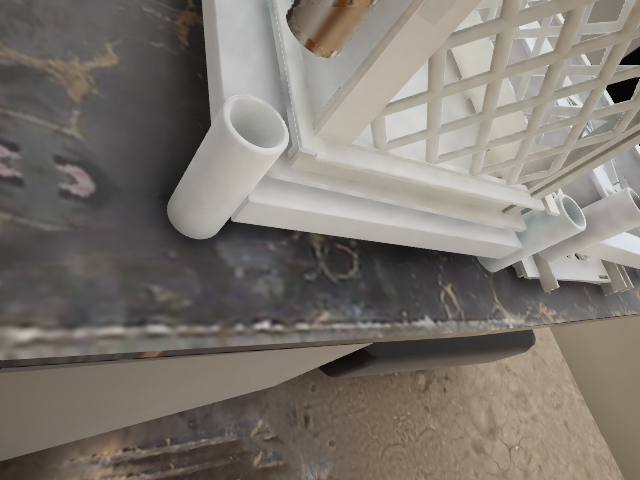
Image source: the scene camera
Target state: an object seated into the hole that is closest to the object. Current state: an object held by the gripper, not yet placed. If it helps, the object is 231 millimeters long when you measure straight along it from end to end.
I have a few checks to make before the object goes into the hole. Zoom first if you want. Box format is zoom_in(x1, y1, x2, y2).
zoom_in(130, 0, 360, 230)
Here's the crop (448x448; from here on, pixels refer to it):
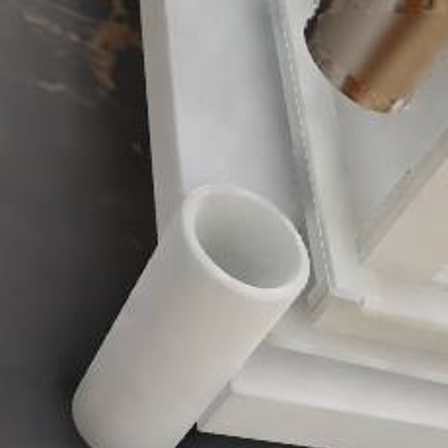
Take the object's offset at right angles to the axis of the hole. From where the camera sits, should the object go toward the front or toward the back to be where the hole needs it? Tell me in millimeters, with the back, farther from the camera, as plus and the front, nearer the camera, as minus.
-6 mm
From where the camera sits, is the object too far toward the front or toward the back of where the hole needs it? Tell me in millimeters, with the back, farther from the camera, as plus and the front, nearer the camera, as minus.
+6 mm
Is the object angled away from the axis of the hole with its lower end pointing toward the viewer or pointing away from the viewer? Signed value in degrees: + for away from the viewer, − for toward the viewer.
3
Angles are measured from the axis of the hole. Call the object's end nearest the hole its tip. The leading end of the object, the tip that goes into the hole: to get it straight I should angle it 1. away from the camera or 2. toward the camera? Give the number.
2
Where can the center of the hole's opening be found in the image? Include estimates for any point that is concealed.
(249, 239)
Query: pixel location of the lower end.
(359, 61)
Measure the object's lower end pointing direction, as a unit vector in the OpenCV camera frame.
[-0.53, 0.39, 0.75]
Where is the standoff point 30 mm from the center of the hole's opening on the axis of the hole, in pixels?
(360, 76)
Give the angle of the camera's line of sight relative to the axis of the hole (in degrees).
49°
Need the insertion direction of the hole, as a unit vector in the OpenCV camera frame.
[-0.53, 0.44, 0.72]
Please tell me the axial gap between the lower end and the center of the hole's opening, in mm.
28 mm
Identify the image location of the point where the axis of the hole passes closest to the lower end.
(351, 89)
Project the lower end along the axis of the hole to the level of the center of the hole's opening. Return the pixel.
(259, 211)
